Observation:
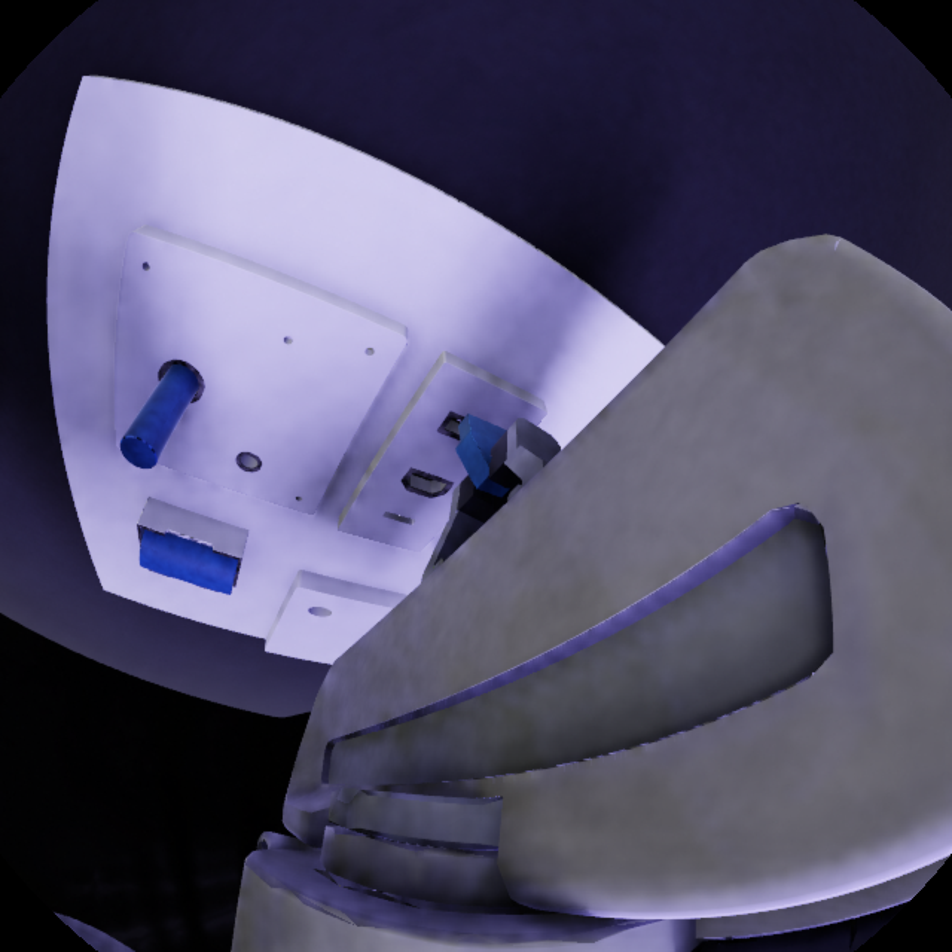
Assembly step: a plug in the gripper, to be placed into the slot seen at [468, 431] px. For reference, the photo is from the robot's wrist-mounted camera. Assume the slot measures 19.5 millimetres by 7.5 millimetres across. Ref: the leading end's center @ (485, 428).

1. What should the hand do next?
Move the plug 6.5 mm to the left and 16.4 mm away from the viewer. Then slide it straight in.

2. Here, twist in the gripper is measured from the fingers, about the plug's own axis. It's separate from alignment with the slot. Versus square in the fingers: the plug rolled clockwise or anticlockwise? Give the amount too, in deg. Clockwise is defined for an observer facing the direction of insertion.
1° anticlockwise

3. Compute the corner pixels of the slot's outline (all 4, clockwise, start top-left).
(452, 417), (492, 434), (482, 445), (443, 429)

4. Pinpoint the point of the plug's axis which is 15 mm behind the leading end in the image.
(491, 458)

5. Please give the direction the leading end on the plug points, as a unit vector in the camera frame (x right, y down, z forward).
[-0.12, -0.73, 0.67]

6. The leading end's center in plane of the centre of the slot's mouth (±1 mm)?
No

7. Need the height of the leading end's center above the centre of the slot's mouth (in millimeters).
18.6

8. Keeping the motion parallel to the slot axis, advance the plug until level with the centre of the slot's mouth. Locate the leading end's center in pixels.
(479, 398)

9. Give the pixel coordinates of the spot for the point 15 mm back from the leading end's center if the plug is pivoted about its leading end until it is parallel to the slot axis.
(490, 458)

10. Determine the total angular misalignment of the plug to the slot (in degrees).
1

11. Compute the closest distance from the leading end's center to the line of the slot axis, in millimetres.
17.6
